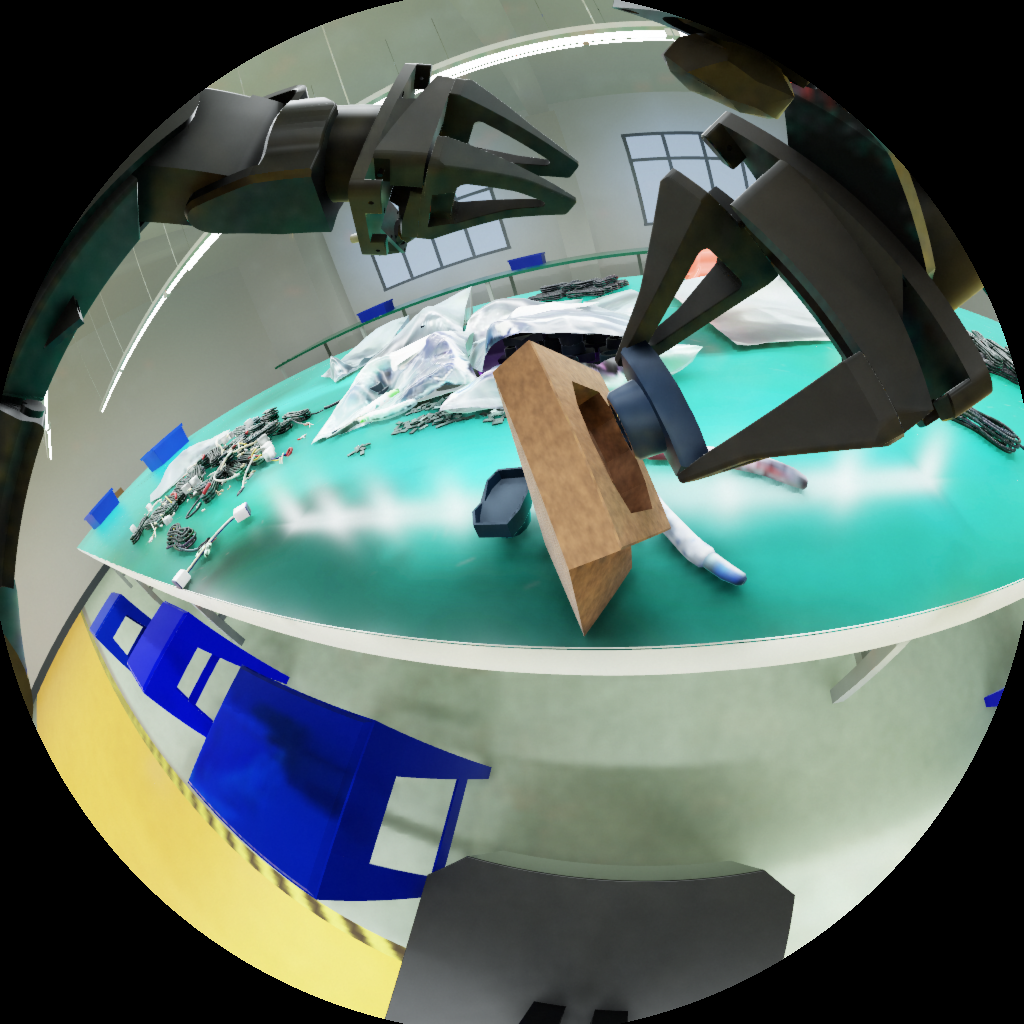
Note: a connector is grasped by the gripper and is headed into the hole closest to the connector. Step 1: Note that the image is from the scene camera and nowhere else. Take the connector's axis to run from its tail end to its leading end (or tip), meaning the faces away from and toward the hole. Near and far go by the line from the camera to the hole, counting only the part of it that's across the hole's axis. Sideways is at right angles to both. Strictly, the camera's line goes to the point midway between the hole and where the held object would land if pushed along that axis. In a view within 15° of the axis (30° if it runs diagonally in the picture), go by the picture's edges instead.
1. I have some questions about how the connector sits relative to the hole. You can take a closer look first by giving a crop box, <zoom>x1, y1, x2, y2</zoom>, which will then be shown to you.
<zoom>480, 330, 780, 630</zoom>
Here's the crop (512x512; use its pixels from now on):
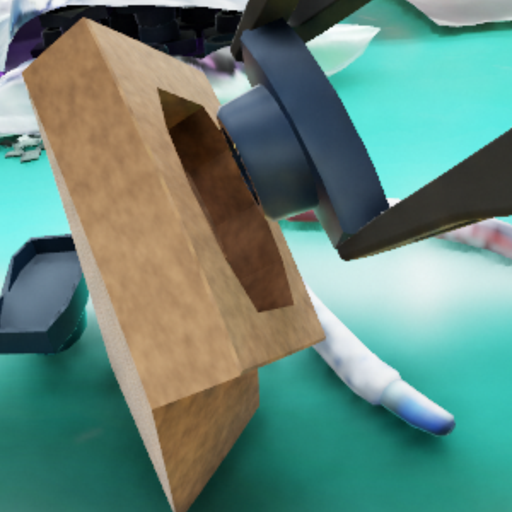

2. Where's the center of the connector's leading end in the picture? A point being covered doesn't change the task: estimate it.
[240, 166]

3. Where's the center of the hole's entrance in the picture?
[229, 196]

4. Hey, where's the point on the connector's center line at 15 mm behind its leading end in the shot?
[300, 139]

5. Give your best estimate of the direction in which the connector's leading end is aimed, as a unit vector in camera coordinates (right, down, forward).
[-0.88, 0.39, 0.29]

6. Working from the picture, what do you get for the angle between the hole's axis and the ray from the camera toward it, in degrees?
70

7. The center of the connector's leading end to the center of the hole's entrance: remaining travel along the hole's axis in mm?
7 mm

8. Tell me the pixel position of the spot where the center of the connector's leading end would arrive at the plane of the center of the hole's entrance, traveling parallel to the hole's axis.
[215, 181]

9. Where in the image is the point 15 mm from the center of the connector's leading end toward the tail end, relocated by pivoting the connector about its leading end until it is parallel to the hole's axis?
[296, 132]

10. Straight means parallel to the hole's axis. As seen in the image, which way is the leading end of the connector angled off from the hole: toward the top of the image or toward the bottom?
top

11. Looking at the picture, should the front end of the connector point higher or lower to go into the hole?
lower

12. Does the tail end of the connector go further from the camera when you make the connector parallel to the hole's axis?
No

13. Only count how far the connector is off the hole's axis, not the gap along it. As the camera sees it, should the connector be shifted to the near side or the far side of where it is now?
the far side

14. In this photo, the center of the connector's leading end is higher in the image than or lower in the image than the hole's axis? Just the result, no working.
Higher

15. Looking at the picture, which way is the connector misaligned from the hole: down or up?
Up
